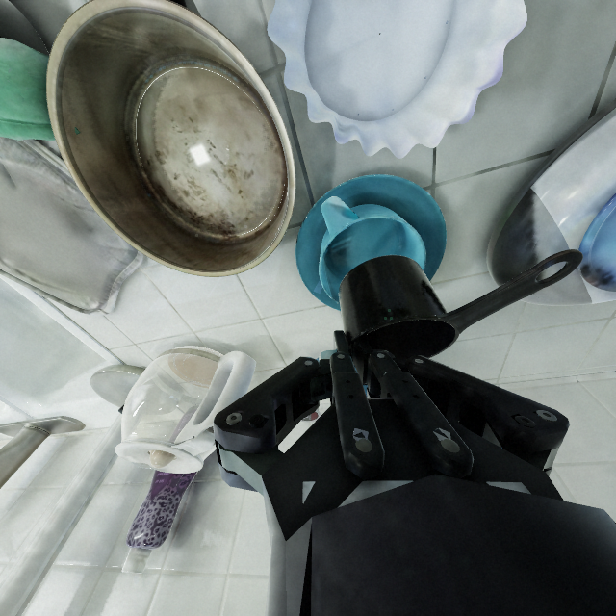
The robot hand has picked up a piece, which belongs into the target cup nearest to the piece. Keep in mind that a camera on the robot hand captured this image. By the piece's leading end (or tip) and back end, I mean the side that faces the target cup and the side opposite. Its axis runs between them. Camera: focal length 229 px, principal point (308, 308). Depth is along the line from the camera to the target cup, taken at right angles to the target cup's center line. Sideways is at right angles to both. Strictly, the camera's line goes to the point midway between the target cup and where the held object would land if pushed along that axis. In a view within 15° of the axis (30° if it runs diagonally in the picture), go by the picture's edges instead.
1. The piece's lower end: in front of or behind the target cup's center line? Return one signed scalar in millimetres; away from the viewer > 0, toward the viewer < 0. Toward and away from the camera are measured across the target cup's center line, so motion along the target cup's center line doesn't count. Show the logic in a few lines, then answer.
Leading end at (378, 284), target cup at (371, 270)
Gap along the axis ≈ 14.8 mm
Pushed straight in, it lands at (375, 275)
Its miss has a component of 6.9 px away from the viewer
Scale that way ≈ 0.93 px/mm
Offset = 6.9 / 0.93 = 7.4 mm
Answer: +7.4
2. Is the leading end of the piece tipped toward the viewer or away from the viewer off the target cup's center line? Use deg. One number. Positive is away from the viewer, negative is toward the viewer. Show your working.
If it were straight, the piece would be seen about 35° from end-on
It's seen about 51° from end-on
Its back end leans 51 - 35 = 16° away from the viewer, so its leading end points toward the viewer
Answer: -16
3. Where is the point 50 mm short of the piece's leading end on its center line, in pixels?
(395, 335)
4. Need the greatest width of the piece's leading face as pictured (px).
84 px
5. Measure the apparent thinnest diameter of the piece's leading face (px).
50 px
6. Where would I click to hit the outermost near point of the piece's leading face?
(368, 258)
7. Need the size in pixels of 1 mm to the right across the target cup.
1.2
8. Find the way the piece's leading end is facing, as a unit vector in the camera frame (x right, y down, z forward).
[-0.07, -0.80, 0.59]
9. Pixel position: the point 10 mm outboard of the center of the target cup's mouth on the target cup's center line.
(373, 275)
